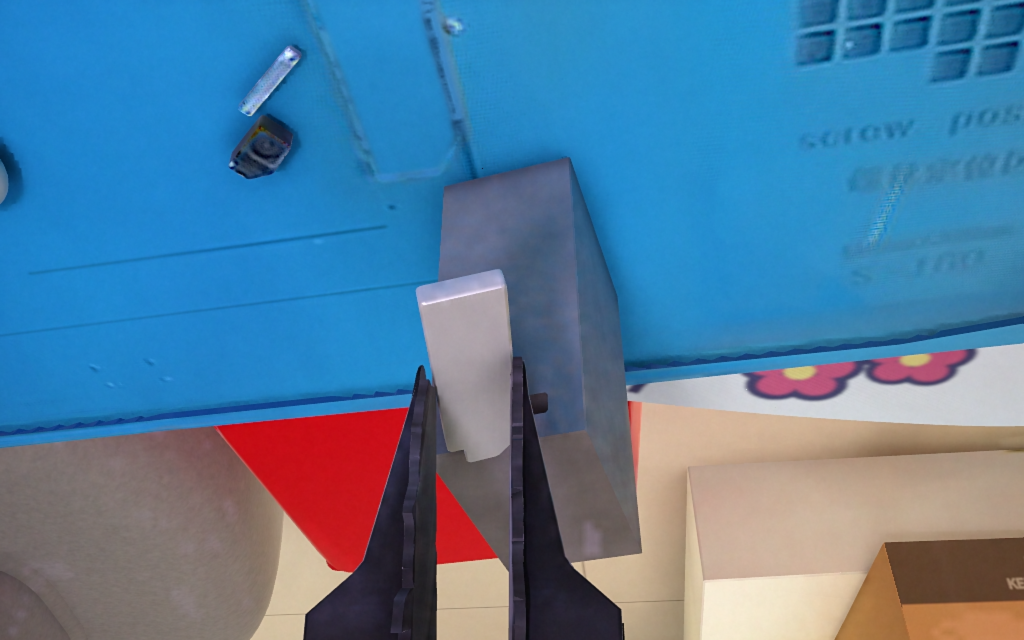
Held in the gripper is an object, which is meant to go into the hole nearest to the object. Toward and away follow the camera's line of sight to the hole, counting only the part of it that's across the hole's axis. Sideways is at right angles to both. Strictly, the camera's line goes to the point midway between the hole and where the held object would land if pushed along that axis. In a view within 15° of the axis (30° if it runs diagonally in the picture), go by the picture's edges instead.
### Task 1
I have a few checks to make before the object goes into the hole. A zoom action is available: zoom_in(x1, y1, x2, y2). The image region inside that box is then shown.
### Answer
zoom_in(270, 240, 590, 560)
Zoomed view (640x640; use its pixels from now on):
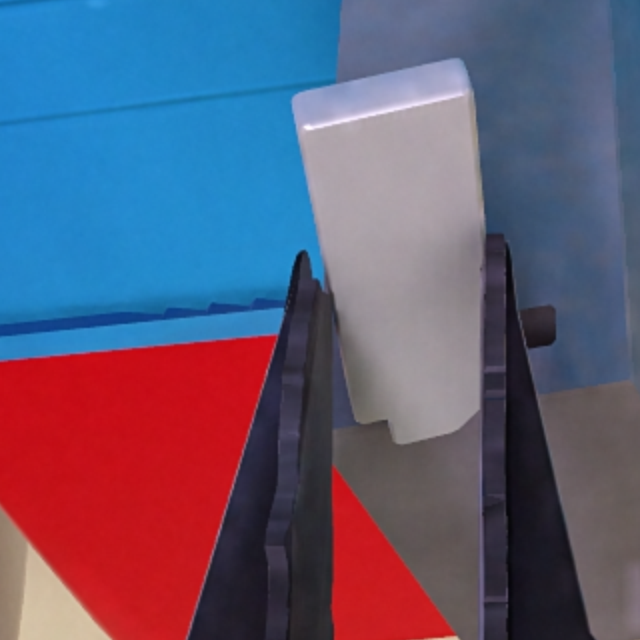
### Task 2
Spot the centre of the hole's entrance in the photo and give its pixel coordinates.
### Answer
(485, 336)
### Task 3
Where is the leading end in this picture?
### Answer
(430, 422)
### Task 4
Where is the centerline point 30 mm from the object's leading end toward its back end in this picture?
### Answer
(395, 172)
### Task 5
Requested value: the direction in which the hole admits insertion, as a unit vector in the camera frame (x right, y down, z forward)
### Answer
[0.29, 0.61, 0.74]
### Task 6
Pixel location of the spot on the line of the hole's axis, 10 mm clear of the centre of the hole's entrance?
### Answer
(447, 266)
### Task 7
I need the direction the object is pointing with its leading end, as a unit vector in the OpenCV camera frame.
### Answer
[0.05, 0.64, 0.76]
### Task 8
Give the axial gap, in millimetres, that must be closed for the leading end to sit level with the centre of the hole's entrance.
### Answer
3.9 mm
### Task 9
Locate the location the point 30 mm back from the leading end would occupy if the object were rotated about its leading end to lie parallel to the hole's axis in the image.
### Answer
(284, 188)
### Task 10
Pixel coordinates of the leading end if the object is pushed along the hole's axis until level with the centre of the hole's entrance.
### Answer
(446, 447)
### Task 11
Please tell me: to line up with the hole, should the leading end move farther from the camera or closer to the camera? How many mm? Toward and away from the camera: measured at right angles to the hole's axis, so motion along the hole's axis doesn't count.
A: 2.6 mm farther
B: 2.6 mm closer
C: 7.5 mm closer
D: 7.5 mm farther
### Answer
D
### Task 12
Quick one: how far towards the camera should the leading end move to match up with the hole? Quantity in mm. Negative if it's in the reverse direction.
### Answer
-7.5
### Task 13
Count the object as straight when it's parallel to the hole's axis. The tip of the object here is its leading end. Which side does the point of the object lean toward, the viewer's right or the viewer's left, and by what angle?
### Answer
The viewer's left, 13°
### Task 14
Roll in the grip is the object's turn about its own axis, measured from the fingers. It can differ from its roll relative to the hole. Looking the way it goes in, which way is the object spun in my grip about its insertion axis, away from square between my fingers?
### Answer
Counterclockwise
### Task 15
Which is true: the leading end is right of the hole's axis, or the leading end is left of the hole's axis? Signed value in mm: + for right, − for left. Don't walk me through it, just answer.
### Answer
-7.1
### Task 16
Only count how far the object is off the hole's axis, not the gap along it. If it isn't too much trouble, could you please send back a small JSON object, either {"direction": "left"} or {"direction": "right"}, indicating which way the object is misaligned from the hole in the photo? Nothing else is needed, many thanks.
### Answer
{"direction": "left"}
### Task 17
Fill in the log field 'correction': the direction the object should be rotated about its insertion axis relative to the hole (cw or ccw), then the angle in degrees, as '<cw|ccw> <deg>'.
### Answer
cw 14
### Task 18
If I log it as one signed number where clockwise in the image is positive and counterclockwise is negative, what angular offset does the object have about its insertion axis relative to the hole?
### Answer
-14°
